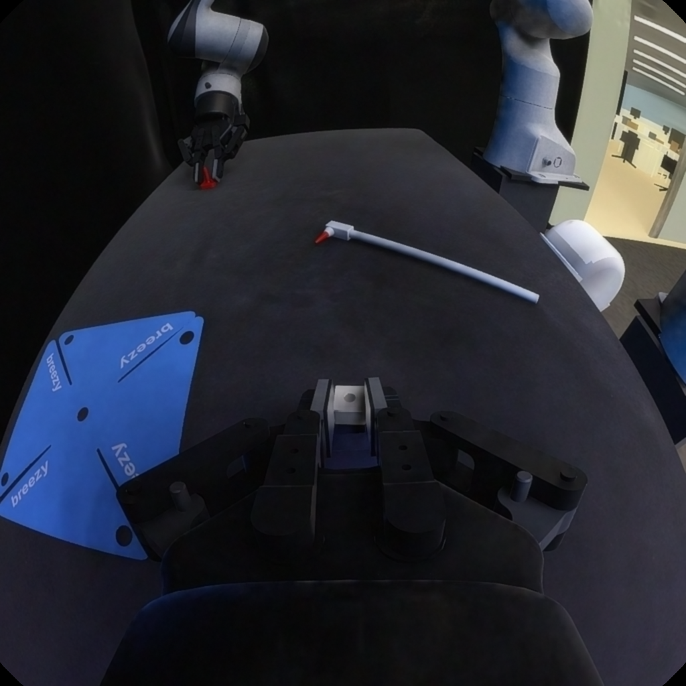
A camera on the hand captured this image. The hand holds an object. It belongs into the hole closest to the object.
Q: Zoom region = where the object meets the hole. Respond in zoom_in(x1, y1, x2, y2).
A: zoom_in(290, 350, 390, 450)
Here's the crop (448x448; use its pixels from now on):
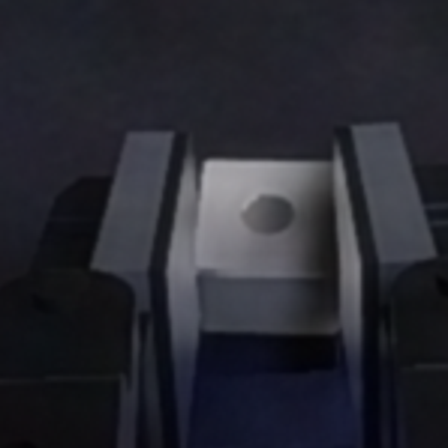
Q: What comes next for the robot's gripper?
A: Tilt the object's top 8° nearer to the camera, pivoting on its bottom. Turn it 6° anticlockwise, as seen from its top. Move the object 2 mm to the left and 3 mm nearer to the camera. Then guide it straight in.
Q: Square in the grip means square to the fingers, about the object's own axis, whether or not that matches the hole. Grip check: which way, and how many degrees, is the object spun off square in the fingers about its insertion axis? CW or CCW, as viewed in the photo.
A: CW 4°
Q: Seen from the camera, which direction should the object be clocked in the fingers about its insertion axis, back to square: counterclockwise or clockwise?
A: counterclockwise
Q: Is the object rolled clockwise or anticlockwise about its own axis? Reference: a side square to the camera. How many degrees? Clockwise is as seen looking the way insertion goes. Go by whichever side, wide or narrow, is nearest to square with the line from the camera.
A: 6° clockwise
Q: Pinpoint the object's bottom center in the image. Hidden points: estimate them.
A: (272, 277)
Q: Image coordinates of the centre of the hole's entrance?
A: (261, 307)
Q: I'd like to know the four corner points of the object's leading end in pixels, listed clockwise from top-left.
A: (207, 220), (345, 223), (341, 337), (195, 333)
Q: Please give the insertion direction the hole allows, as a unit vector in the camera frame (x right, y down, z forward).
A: [0.05, 0.65, 0.76]
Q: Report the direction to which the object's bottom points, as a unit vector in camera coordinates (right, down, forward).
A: [0.06, 0.75, 0.66]
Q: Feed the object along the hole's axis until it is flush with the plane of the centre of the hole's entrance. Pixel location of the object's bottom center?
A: (272, 286)
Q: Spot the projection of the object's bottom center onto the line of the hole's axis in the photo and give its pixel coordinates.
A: (260, 298)
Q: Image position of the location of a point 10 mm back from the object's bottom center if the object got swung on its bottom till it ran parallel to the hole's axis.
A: (269, 235)
